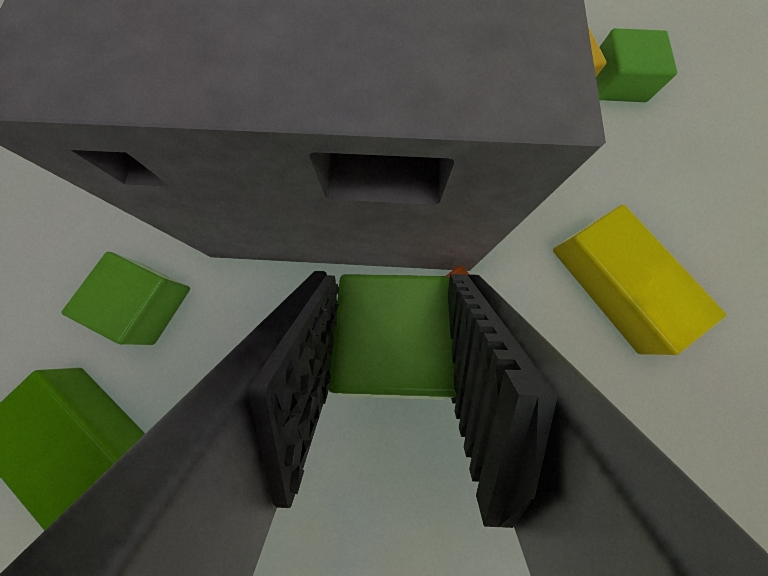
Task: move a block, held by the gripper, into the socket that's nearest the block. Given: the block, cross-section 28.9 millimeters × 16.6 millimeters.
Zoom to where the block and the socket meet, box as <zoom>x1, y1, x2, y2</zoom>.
<zoom>240, 40, 640, 440</zoom>
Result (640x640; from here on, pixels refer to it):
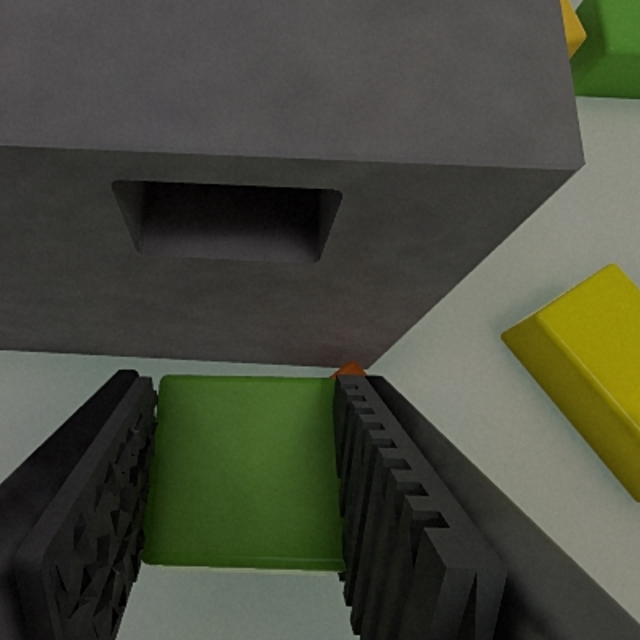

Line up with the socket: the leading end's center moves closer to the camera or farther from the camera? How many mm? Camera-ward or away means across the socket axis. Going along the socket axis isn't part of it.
Closer, 19 mm

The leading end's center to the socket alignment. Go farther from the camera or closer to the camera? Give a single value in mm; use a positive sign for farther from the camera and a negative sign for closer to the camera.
-19

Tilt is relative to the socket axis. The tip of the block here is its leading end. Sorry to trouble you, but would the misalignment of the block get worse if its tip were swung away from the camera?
Yes

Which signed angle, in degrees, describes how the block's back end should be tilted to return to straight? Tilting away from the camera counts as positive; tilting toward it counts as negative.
+11.6°

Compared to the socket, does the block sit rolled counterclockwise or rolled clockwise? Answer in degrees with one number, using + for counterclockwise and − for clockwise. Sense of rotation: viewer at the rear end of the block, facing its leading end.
1.4

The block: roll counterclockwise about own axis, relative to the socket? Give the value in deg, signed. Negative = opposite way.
1.4

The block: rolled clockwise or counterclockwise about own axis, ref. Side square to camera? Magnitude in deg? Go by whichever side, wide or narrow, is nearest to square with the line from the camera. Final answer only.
Clockwise, 0.5°

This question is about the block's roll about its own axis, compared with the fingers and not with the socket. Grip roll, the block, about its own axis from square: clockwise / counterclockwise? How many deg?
Counterclockwise, 0.3°
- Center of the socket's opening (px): (227, 227)
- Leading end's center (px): (247, 395)
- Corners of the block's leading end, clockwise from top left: (158, 371), (340, 374), (321, 414), (173, 411)
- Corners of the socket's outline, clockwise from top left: (108, 179), (345, 189), (318, 263), (138, 255)
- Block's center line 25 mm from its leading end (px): (245, 543)
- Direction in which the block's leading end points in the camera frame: [0.03, -0.91, 0.42]
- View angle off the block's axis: 65.1°
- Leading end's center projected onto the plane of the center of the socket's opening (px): (253, 291)
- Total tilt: 11.6°
